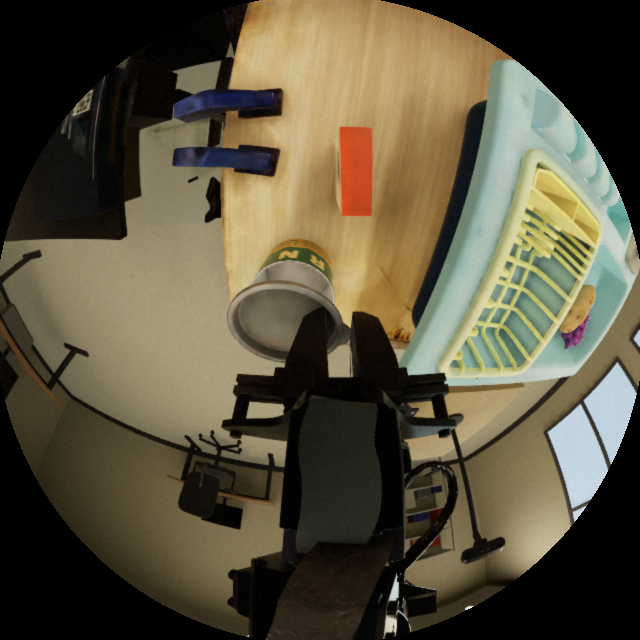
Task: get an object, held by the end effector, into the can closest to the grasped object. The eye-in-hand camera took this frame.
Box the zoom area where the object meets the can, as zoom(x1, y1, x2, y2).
zoom(170, 190, 370, 390)
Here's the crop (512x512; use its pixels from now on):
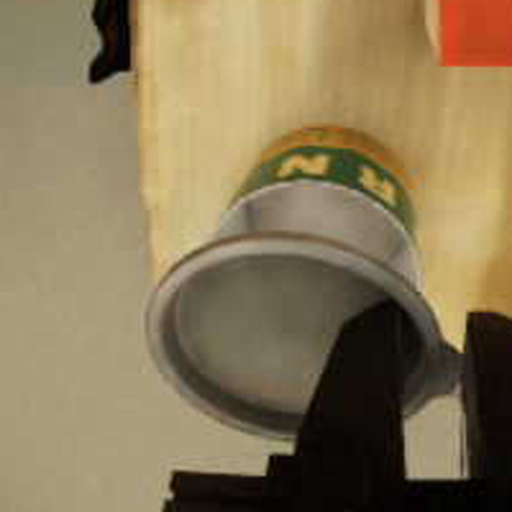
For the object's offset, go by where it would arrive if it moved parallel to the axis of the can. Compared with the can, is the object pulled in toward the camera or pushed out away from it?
Pulled in
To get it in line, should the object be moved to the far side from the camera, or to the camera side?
To the far side from the camera, 10.5 mm.
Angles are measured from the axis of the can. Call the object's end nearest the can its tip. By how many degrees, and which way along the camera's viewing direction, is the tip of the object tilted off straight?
8° toward the camera
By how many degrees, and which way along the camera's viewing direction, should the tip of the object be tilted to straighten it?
8° away from the camera
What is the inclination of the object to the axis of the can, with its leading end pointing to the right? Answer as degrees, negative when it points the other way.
-2
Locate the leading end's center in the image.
(296, 333)
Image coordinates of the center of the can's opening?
(311, 282)
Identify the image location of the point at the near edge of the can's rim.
(334, 187)
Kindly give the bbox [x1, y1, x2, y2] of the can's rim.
[209, 184, 417, 361]
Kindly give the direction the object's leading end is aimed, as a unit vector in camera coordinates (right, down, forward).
[0.03, -0.72, 0.69]
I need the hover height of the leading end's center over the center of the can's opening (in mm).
37.3 mm
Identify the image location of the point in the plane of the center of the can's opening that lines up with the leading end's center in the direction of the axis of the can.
(315, 251)
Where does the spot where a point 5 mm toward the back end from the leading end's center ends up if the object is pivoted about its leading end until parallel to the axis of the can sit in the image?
(293, 347)
